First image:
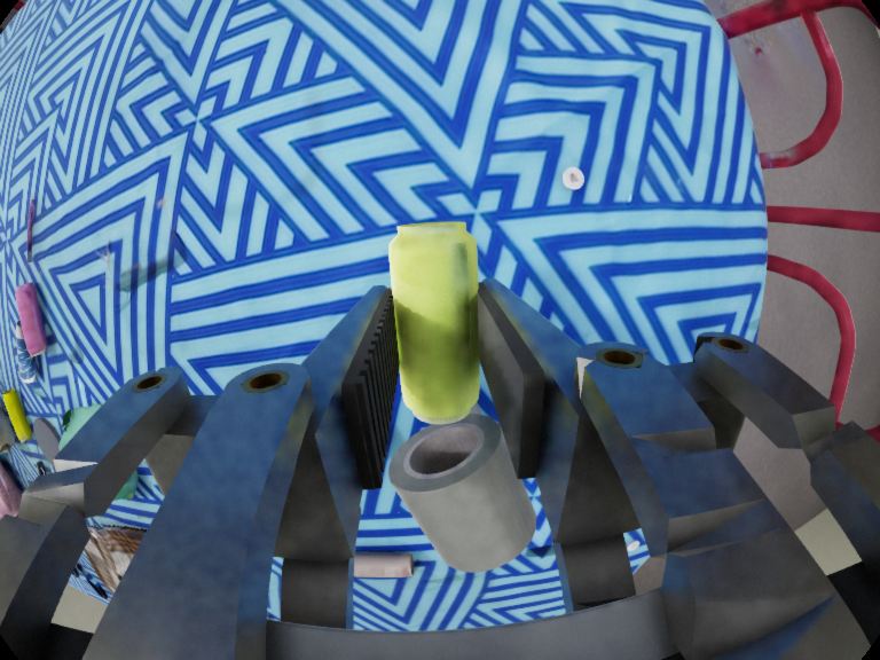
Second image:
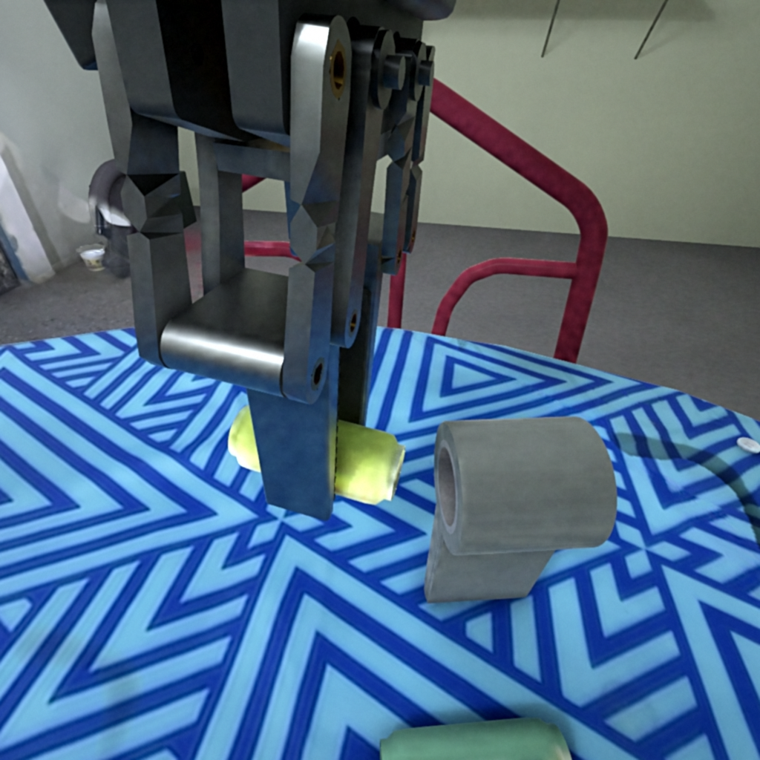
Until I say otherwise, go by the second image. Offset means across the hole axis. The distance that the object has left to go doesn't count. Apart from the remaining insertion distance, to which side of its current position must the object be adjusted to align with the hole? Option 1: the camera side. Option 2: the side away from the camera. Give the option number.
1

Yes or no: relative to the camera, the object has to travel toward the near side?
Yes

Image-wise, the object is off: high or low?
High

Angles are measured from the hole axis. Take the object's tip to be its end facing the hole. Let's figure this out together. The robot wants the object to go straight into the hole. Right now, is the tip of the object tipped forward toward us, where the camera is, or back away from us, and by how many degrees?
Forward toward us, 10 degrees.

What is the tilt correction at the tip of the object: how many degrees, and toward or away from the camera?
10° away from the camera

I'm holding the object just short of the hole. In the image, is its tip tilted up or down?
Down

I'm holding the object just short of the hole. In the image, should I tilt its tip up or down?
Up

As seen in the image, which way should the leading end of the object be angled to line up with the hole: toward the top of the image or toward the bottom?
top
